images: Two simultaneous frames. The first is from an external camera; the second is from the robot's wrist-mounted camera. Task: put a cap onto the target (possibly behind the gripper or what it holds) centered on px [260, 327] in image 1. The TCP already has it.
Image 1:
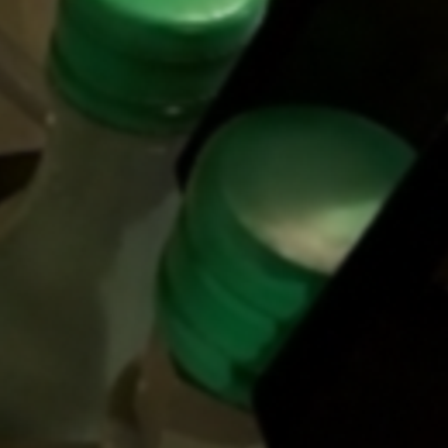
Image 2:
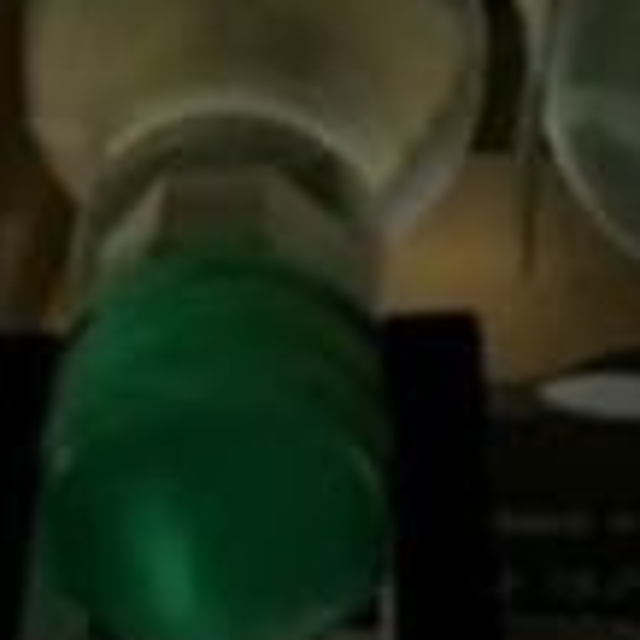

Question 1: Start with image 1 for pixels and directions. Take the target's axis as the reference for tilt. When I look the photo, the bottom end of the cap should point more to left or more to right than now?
right

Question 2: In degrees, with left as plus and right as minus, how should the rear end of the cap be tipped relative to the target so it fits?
+3°

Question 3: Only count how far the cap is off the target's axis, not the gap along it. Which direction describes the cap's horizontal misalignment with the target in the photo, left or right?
Right

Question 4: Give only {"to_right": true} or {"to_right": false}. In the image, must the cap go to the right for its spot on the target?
{"to_right": false}

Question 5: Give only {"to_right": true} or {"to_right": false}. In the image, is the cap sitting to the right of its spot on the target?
{"to_right": true}

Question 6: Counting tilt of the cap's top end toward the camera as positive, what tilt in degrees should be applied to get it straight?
2°

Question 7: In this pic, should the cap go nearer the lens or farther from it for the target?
Nearer

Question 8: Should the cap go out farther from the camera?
No
